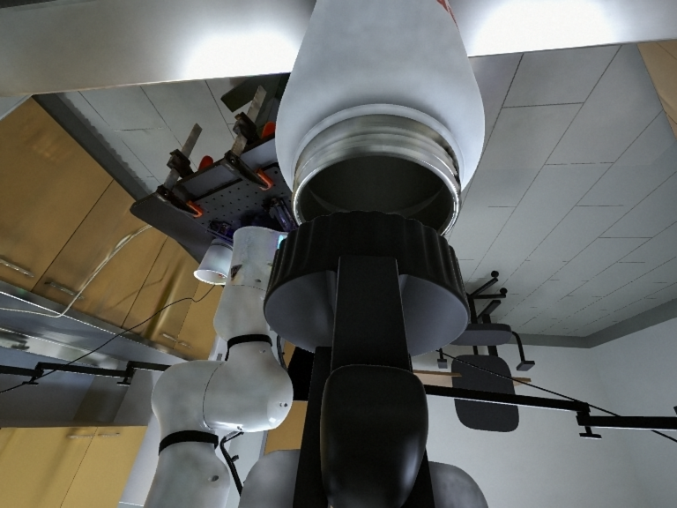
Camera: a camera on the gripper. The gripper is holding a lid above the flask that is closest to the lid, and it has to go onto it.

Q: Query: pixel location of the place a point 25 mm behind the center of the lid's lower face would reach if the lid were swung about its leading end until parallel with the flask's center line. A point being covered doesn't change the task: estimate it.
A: [360, 339]

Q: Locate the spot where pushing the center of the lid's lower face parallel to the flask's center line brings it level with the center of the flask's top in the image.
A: [364, 238]

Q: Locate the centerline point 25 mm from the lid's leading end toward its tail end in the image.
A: [360, 335]

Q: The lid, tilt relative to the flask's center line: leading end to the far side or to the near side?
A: far side

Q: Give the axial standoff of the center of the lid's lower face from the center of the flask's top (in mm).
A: 17

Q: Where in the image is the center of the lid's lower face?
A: [363, 274]

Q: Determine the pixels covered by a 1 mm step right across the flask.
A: 2.6

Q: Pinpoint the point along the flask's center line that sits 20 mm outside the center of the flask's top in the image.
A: [371, 264]

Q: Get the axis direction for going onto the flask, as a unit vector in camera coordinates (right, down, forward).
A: [0.09, -0.85, 0.52]

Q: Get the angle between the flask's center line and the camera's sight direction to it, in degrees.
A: 50.8

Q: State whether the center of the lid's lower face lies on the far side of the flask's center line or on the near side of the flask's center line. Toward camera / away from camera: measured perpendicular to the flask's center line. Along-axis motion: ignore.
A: far side

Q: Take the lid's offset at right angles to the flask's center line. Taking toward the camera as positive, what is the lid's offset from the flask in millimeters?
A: -13 mm

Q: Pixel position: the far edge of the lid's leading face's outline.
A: [362, 316]

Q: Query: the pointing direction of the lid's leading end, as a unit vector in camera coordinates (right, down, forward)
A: [0.09, -0.76, 0.64]

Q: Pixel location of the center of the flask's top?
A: [372, 218]

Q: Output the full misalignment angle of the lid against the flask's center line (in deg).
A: 8.3
